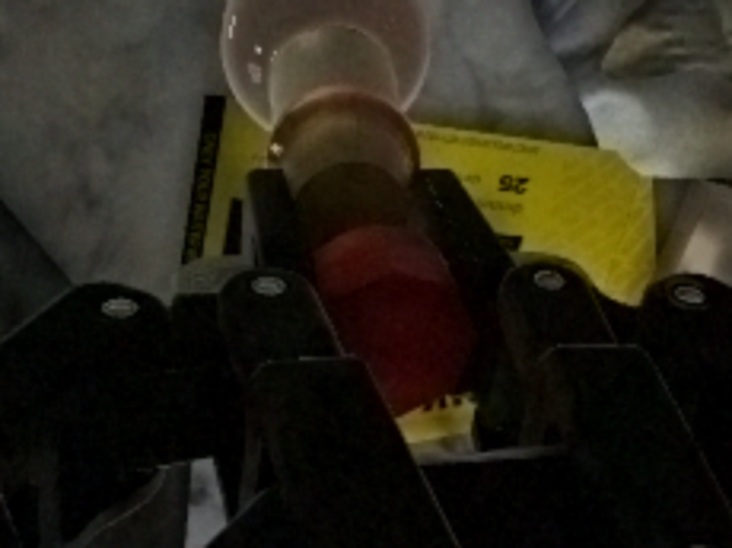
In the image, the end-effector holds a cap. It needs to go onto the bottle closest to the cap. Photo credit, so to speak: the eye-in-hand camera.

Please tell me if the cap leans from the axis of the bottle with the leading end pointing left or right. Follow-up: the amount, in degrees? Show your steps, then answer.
Leading end at (372, 296)
10 mm back along its center line: (386, 332)
If it were straight, that would be at (378, 334)
The difference has a component of 8.7 px right
At about 7.23 px/mm, that's 8.7 / 7.23 = 1.2 mm
Its tail end leans asin(1.2 / 10) = 7° that way, so its leading end points left
Answer: 7° left
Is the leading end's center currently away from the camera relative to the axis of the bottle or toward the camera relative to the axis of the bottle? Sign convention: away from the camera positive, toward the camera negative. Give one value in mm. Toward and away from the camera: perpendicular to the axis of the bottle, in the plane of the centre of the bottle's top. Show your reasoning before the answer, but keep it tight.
Leading end at (372, 296), bottle at (350, 216)
Gap along the axis ≈ 8.9 mm
Pushed straight on, it lands at (368, 266)
Its miss has a component of 51.9 px away from the camera
Scale that way ≈ 5.72 px/mm
Offset = 51.9 / 5.72 = 9.1 mm
Answer: 9.1
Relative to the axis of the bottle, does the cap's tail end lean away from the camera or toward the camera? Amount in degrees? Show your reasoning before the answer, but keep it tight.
Leading end at (372, 296)
10 mm back along its center line: (386, 332)
If it were straight, that would be at (378, 334)
The difference has a component of 0.5 px toward the camera
At about 5.94 px/mm, that's 0.5 / 5.94 = 0.1 mm
Its tail end leans asin(0.1 / 10) = 1° that way, so its leading end points away from the camera
Answer: 1° toward
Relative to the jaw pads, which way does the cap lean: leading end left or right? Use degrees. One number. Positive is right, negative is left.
0
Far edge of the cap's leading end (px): (380, 361)
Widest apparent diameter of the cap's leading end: 161 px
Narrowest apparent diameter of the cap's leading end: 134 px
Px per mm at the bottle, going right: 6.6
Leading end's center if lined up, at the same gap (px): (354, 245)
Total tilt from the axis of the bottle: 7°
